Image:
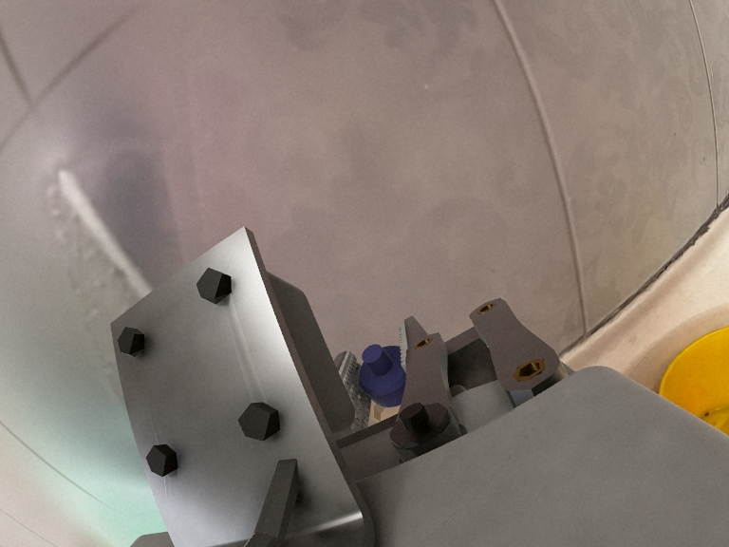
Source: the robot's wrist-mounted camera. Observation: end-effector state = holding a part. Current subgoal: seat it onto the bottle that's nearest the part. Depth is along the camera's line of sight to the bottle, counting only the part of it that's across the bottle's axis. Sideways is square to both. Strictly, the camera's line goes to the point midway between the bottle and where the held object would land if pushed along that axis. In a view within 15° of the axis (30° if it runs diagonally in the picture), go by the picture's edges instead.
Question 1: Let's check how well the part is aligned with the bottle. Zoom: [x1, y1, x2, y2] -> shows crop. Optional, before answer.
[330, 330, 460, 460]
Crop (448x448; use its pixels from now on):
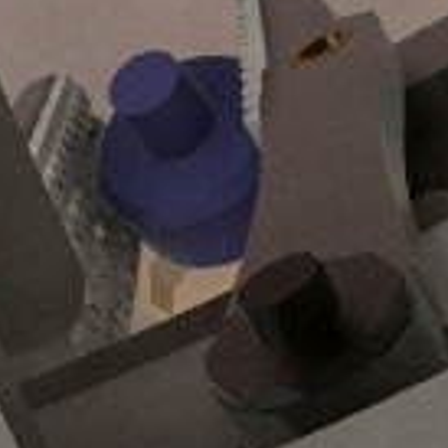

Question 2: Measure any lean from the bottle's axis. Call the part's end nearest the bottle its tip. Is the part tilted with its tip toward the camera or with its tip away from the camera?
It's tilted 4° with its tip away from the camera.

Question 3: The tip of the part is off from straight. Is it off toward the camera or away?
away

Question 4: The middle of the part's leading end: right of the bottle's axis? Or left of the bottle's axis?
Right

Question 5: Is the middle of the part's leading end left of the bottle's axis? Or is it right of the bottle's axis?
Right
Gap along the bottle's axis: 8.5 mm
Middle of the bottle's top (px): [205, 266]
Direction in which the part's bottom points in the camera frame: [0.47, 0.71, 0.53]
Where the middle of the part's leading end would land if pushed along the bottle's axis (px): [250, 218]
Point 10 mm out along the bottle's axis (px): [170, 223]
